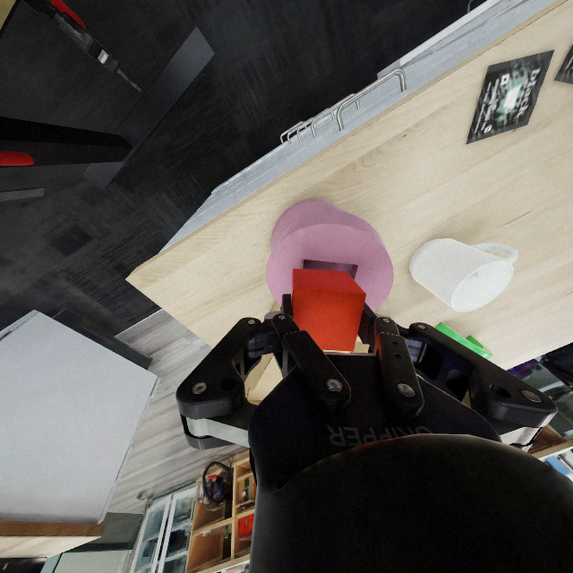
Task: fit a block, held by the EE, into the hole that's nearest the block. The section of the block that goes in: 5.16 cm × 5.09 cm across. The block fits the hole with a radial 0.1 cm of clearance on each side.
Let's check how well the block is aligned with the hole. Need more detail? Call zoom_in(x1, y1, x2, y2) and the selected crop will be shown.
zoom_in(250, 240, 390, 380)
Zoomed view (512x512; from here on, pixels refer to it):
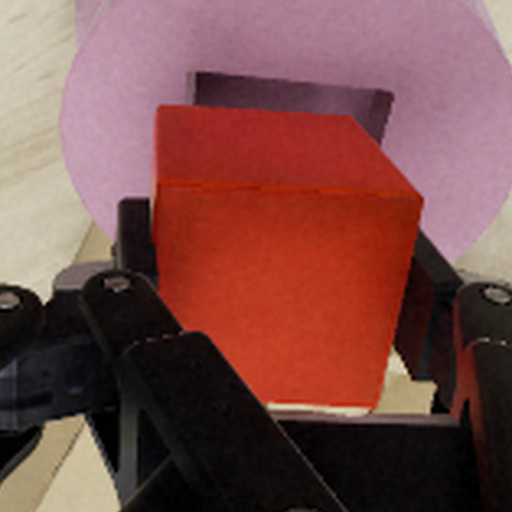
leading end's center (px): (243, 199)
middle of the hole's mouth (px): (275, 161)
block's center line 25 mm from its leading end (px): (255, 242)
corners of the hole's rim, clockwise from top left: (185, 69), (395, 91), (354, 242), (177, 218)
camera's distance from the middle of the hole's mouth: 20.6 cm
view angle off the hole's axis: 37.5°
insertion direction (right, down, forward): [0.19, -0.62, 0.76]
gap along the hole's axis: 14.7 mm
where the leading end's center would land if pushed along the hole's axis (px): (247, 165)

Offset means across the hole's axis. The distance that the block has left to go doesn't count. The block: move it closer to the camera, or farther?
Closer

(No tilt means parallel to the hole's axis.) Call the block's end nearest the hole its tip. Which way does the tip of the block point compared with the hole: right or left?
Left

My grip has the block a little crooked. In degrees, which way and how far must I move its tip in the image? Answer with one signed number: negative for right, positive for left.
-9.5°

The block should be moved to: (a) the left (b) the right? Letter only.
b

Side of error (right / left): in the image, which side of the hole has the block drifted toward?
Left

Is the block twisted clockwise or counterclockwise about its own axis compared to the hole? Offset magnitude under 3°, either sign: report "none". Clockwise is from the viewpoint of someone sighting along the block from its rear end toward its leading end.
none

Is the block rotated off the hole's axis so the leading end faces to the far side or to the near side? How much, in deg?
far side, 17.2°

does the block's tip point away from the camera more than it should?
yes
